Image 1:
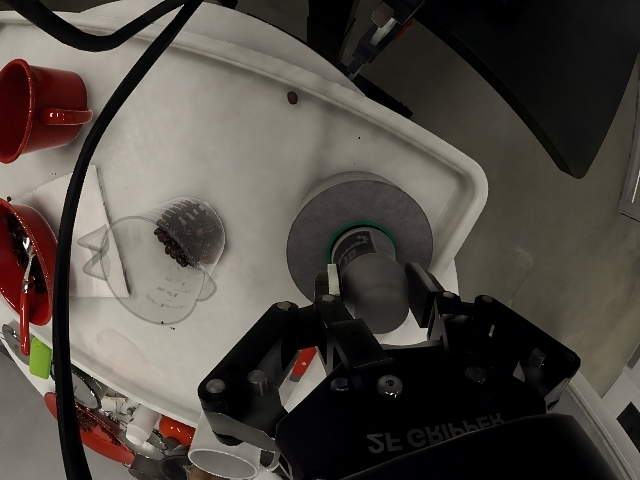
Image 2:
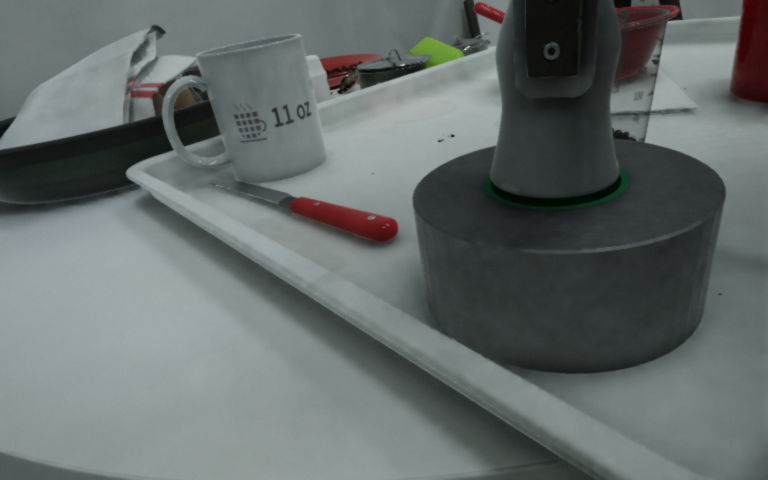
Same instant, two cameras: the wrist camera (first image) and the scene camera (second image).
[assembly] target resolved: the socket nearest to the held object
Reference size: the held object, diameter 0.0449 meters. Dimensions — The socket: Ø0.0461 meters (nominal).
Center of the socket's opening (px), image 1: x=362, y=255
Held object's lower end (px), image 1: x=363, y=257
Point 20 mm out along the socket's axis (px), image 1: x=366, y=268
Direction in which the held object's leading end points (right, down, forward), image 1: [0.00, -0.34, 0.94]
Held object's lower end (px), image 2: x=552, y=173
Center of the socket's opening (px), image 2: x=553, y=180
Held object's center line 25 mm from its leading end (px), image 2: x=554, y=106
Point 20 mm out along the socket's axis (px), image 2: x=553, y=128
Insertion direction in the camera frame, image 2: [0.16, 0.88, 0.46]
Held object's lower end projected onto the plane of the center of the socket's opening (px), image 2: x=551, y=181
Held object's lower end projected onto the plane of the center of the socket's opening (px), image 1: x=363, y=255

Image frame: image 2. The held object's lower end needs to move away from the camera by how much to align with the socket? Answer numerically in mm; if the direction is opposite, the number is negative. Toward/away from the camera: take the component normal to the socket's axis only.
1

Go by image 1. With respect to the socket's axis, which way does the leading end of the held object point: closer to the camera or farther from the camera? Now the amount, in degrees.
Farther, 1°
